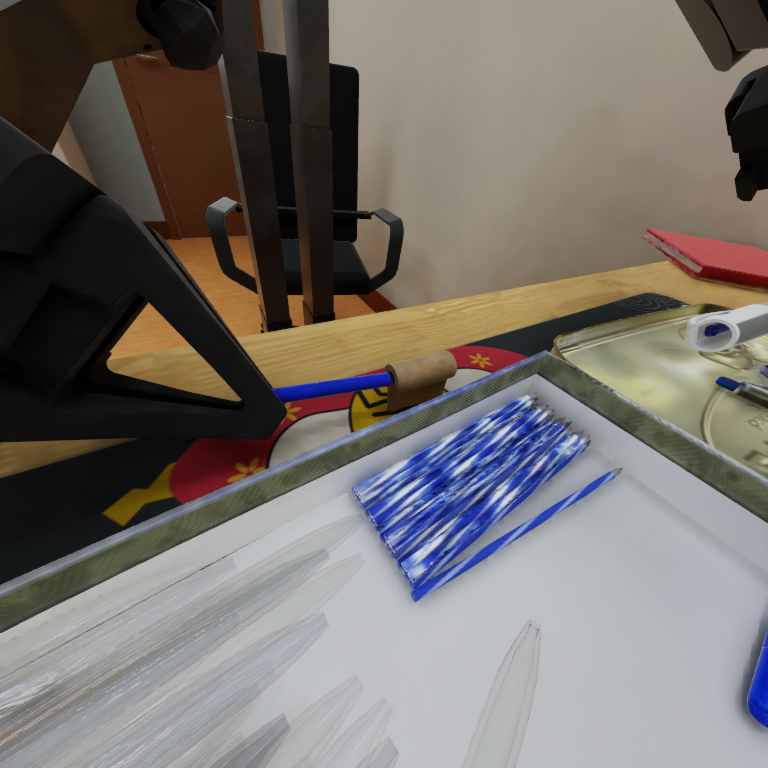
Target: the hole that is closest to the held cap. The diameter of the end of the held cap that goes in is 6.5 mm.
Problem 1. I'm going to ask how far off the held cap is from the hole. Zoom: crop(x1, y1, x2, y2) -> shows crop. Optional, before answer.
crop(310, 330, 410, 430)
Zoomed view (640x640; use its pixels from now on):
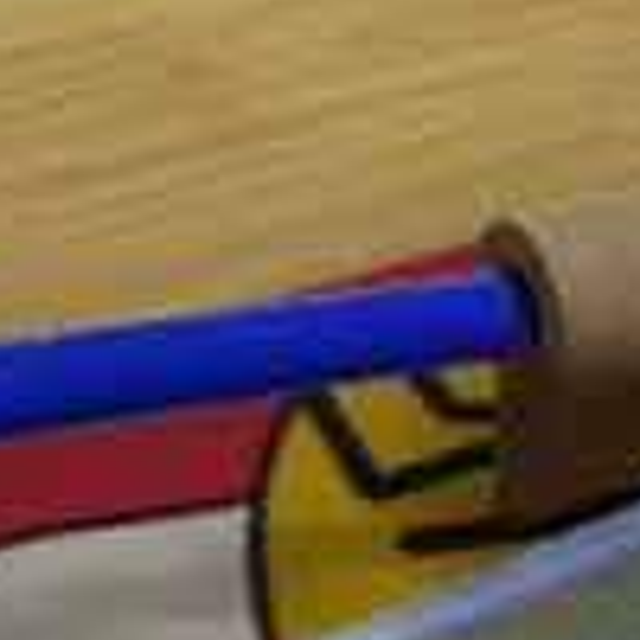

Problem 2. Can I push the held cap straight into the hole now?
Not yet. Tilt the held cap's tail end 5 degrees down in the image, pivoting on its leading end. Move the held cap 4.0 mm farther from the camera. Then push it straight in.

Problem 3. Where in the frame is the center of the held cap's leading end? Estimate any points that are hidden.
[501, 314]

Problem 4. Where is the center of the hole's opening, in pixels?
[518, 314]

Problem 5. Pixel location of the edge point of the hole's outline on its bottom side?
[532, 365]

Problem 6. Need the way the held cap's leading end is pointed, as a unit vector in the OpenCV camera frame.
[0.90, -0.14, 0.42]

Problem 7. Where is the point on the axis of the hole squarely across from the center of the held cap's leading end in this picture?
[481, 324]

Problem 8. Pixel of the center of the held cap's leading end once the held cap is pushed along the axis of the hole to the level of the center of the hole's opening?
[540, 304]
